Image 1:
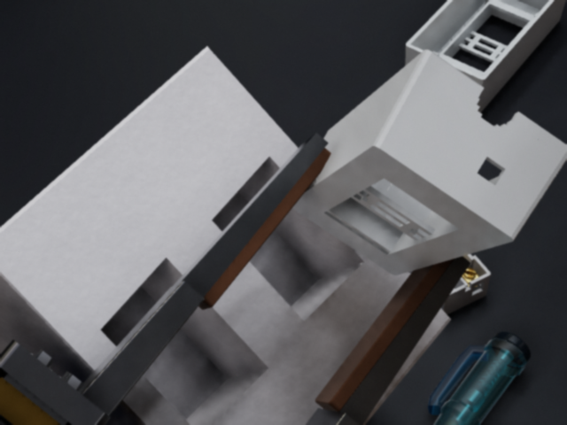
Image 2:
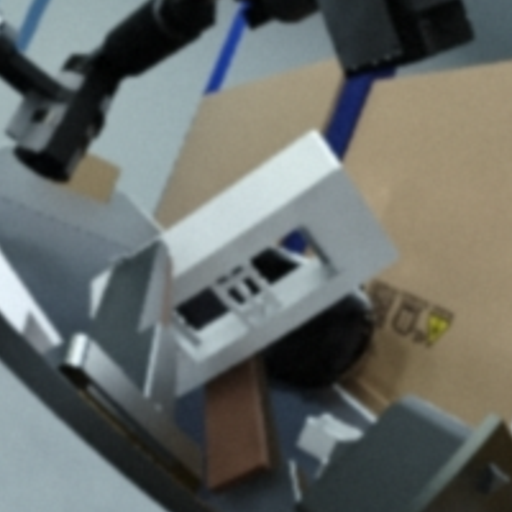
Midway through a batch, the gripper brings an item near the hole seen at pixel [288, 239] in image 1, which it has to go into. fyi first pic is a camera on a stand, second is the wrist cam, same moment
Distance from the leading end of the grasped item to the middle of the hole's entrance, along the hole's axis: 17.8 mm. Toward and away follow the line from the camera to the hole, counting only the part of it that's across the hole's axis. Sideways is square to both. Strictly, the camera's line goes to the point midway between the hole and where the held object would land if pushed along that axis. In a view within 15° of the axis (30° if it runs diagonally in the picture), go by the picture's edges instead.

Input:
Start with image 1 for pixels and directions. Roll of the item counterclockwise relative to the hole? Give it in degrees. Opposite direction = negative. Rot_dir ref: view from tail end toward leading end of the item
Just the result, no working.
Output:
13
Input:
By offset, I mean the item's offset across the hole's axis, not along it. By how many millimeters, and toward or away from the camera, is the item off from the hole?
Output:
14.7 mm away from the camera.
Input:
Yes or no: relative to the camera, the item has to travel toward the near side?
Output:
Yes
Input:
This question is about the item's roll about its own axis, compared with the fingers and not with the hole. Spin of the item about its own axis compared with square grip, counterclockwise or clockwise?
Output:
Counterclockwise
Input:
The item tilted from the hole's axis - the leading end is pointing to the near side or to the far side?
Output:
Far side
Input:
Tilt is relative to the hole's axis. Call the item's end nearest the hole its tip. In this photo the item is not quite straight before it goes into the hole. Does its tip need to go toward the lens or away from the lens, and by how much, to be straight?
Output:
Toward the lens, 13°
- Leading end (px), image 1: x=362, y=205
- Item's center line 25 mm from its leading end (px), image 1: x=391, y=189
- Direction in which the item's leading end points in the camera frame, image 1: [-0.22, 0.14, 0.97]
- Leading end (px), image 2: x=128, y=344
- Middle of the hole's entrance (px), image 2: x=64, y=381
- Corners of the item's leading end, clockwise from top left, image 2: x=90, y=282, x=165, y=356, x=169, y=406, x=84, y=330
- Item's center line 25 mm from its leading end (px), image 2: x=199, y=301
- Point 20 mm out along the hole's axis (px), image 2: x=126, y=345
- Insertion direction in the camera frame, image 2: [-0.84, 0.53, -0.11]
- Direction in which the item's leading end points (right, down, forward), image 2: [-0.81, 0.58, 0.12]
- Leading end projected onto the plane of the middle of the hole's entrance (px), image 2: x=78, y=374
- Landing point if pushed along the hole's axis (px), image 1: x=331, y=220
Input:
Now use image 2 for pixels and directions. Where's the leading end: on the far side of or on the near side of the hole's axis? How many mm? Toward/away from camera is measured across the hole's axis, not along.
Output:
14.7 mm to the far side
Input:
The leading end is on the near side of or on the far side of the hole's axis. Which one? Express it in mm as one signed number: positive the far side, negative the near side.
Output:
14.7
